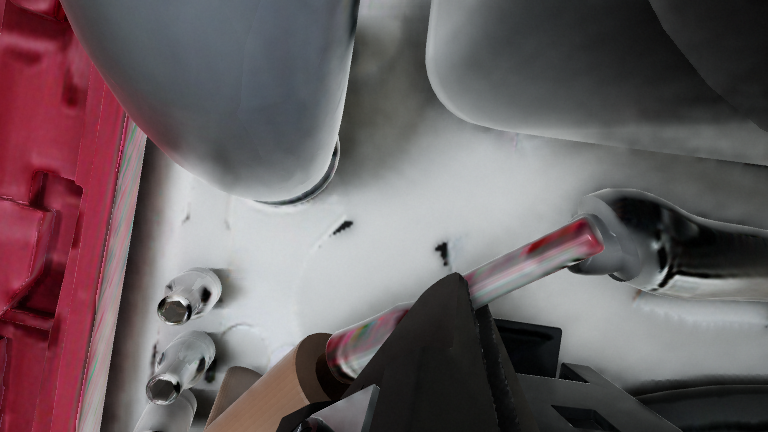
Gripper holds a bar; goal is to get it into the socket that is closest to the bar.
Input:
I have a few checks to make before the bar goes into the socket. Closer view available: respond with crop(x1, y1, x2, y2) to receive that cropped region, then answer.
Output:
crop(250, 162, 520, 432)
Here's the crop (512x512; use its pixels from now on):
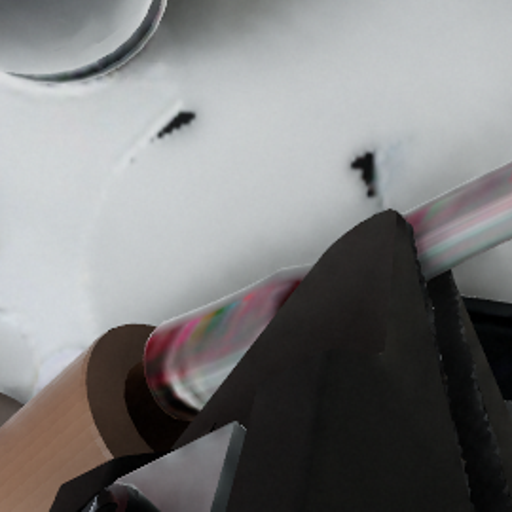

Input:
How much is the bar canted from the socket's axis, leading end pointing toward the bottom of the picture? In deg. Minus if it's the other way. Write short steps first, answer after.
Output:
Leading end at [171, 375]
30 mm back along its center line: [435, 251]
If it were straight, that would be at [391, 188]
The difference has a component of 76.5 px toward the bottom of the picture
At about 12.24 px/mm, that's 76.5 / 12.24 = 6.2 mm
Its tail end leans asin(6.2 / 30) = 12° that way, so its leading end points toward the top of the picture
Final answer: -12

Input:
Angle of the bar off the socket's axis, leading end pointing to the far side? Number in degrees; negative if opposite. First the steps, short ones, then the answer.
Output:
If it were straight, the bar would be seen about 51° from end-on
It's seen about 52° from end-on
Its tail end leans 52 - 51 = 1° to the far side, so its leading end points to the near side
Final answer: -1

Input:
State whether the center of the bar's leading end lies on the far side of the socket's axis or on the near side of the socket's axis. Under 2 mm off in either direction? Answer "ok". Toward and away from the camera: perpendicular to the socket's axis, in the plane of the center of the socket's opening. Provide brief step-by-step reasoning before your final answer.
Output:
Leading end at [171, 375], socket at [169, 410]
Gap along the axis ≈ 2.3 mm
Pushed straight in, it lands at [157, 387]
Its miss has a component of 4.0 px to the far side
Scale that way ≈ 6.84 px/mm
Offset = 4.0 / 6.84 = 0.6 mm
Final answer: ok
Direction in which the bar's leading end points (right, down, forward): [-0.76, 0.46, 0.45]
